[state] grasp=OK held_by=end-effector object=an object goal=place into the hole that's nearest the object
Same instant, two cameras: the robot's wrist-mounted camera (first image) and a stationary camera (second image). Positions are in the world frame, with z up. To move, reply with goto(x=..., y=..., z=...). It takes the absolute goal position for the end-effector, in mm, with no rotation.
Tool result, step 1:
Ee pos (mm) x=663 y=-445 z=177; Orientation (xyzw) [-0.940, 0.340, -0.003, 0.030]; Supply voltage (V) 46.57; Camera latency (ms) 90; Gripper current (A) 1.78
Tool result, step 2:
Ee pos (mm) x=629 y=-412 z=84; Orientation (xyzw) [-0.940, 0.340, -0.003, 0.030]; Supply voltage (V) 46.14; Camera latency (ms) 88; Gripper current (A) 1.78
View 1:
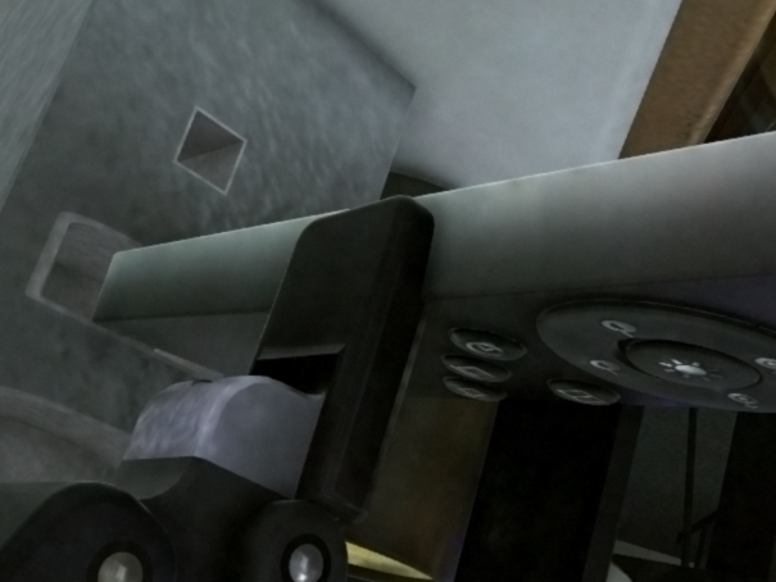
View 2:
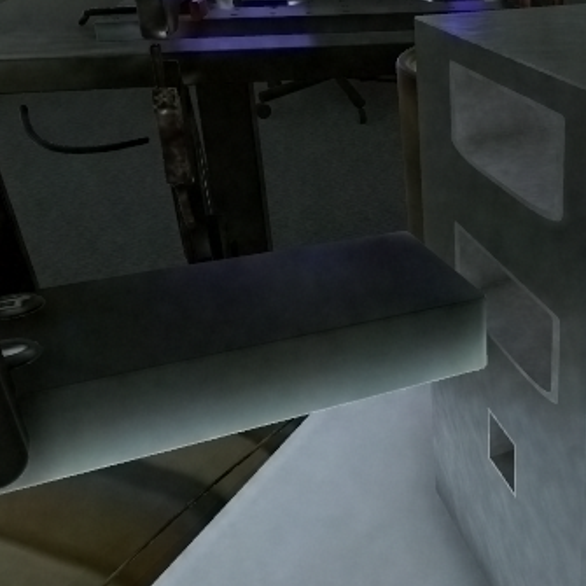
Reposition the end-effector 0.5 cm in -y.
goto(x=629, y=-417, z=84)
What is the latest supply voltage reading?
46.14 V
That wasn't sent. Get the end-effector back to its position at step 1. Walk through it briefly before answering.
Now at x=629 y=-412 z=84
Move by x=34 y=-33 z=93
x: 629 + 34 = 663
y: -412 - 33 = -445
z: 84 + 93 = 177
Final answer: goto(x=663, y=-445, z=177)
